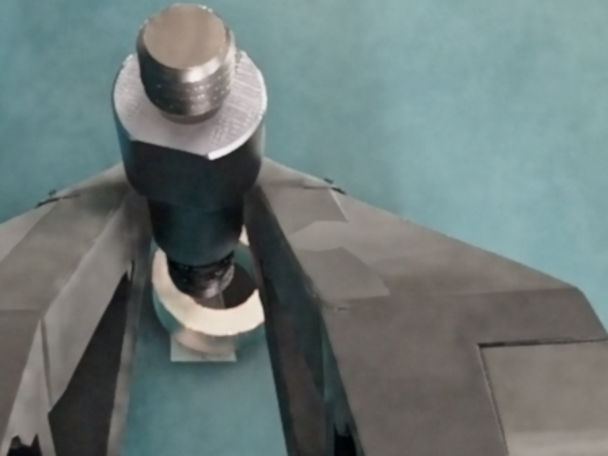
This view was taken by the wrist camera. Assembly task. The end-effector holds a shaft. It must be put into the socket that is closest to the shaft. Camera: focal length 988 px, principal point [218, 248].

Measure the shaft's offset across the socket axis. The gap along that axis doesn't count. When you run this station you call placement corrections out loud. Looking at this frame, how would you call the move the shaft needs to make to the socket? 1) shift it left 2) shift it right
2

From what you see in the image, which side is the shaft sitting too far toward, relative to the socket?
The left

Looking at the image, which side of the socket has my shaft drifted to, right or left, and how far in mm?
Left, 3 mm

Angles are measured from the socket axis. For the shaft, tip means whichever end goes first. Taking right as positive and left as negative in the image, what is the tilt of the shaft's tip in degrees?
4°

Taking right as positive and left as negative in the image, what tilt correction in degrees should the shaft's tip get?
-4°

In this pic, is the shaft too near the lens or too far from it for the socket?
Too near
